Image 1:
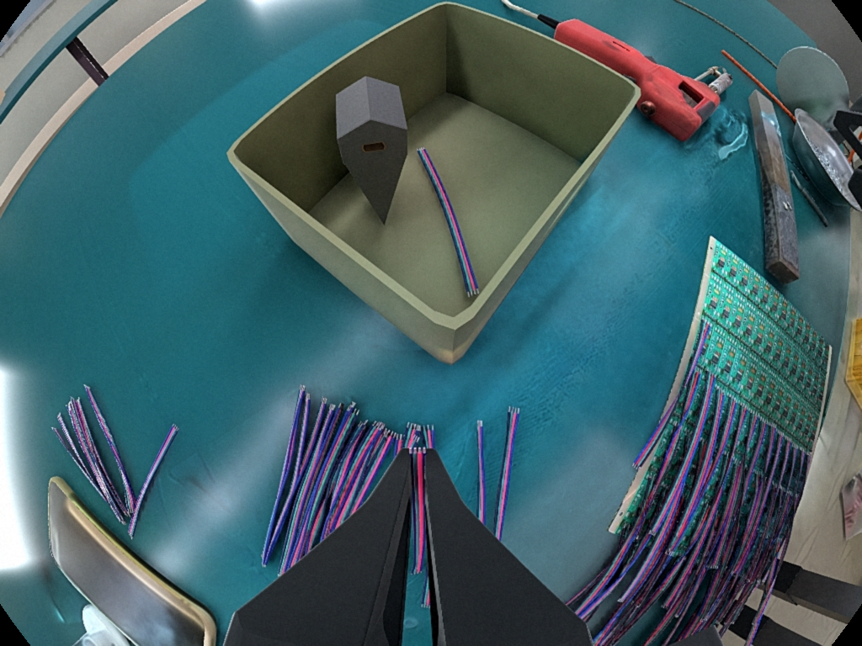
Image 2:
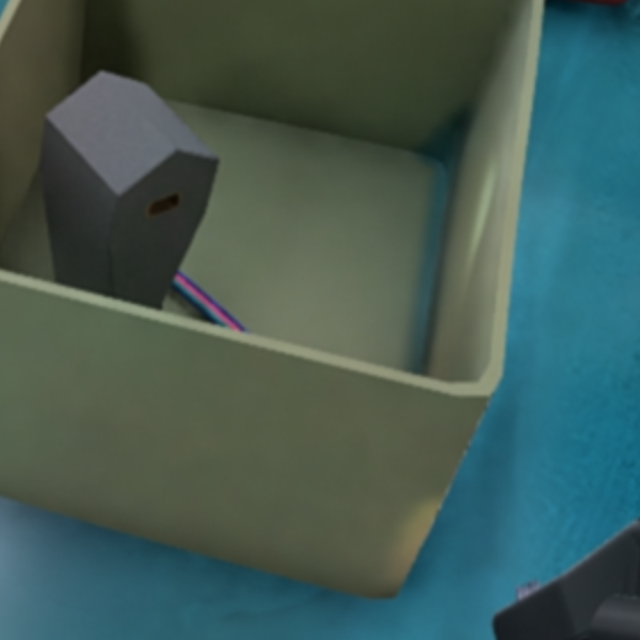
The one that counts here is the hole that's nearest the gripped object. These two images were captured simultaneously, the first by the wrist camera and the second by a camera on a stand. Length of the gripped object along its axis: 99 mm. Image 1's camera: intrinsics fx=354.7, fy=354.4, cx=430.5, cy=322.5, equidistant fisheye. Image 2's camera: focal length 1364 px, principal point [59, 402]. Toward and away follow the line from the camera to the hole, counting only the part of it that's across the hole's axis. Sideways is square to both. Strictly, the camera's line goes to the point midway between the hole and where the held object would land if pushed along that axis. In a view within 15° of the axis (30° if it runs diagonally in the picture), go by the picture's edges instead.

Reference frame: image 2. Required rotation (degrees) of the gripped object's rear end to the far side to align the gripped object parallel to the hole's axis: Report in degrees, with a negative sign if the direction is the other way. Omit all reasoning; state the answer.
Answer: -33
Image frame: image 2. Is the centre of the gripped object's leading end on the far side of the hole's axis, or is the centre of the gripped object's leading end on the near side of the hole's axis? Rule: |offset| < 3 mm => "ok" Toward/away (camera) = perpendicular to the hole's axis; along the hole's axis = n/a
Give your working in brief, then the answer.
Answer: Image 2: leading end at [526, 583], hole at [164, 205]
Image 1: leading end at [417, 448], hole at [373, 147]
Let g be the gap along the axis, d the offset away from image 2's camera, and s the offset to the right in image 2
s ≈ 1.7 mm
In image 2 it looks 90.7 mm out along the axis: 0.84 g + 0.54 d = 90.7
In image 1 it looks -0.1 mm across the axis (right is positive): 0.63 d + 0.78 s = -0.1
Solving: g = 109.4 mm, d = -2.3 mm
Answer: ok
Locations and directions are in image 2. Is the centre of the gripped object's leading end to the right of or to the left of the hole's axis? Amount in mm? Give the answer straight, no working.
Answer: Right, 1.7 mm
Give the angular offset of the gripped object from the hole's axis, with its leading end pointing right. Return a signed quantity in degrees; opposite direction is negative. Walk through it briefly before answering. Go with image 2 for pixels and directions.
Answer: Leading end at [526, 583]
10 mm back along its center line: [536, 638]
If it were straight, that would be at [568, 627]
The difference has a component of 30.9 px left
At about 5.89 px/mm, that's 30.9 / 5.89 = 5.2 mm
Its rear end leans asin(5.2 / 10) = 31° that way, so its leading end points right
Answer: 31
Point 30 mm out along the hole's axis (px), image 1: [381, 208]
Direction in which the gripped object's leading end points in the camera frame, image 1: [0.03, -0.88, -0.48]
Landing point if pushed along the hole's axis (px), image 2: [166, 195]
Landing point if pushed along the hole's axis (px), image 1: [373, 142]
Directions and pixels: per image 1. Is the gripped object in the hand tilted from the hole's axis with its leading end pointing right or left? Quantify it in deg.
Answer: Right, 7 deg
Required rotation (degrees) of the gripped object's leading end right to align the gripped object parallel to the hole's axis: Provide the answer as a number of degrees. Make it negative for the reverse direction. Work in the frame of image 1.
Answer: -7
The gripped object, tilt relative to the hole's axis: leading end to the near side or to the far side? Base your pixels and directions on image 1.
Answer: Near side
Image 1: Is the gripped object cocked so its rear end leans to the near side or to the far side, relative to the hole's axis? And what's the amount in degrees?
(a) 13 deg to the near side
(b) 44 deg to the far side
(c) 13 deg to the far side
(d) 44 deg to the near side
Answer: b
